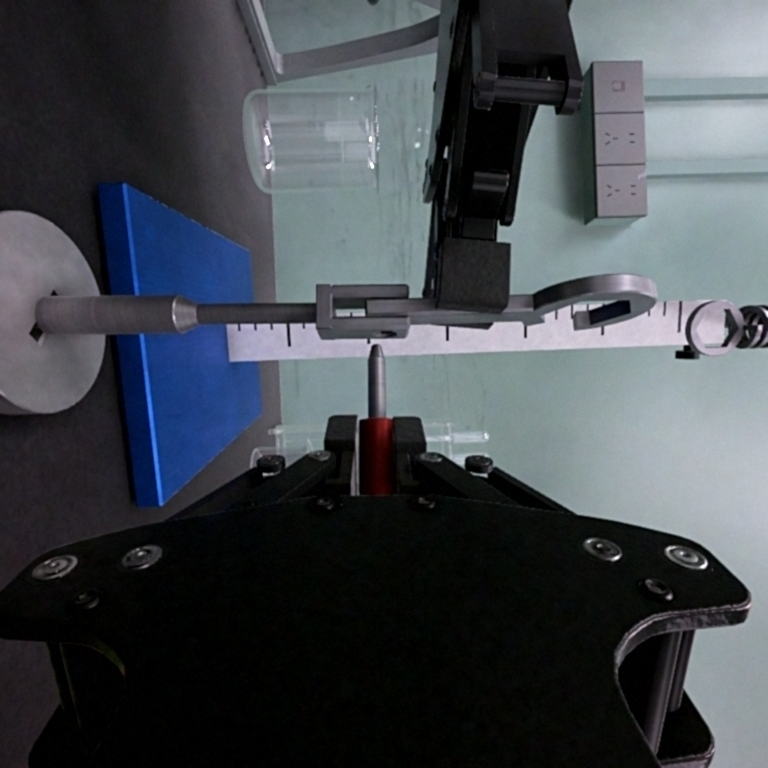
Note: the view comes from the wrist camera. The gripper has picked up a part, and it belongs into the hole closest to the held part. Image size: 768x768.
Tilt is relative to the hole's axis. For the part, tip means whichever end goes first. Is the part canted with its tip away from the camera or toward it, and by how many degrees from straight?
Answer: Tip away from the camera, 4°
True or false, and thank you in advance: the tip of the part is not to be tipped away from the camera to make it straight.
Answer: True
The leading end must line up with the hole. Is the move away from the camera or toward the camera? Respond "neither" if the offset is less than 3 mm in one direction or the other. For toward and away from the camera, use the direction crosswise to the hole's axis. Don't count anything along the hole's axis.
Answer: neither
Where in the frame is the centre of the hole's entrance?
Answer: (384, 333)
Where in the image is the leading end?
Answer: (376, 344)
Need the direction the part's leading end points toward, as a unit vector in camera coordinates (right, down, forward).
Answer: [-0.02, -0.97, 0.24]
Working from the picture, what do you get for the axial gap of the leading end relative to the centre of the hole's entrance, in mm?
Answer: 3.3
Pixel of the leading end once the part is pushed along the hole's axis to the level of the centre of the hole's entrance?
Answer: (376, 333)
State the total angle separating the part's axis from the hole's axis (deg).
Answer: 4
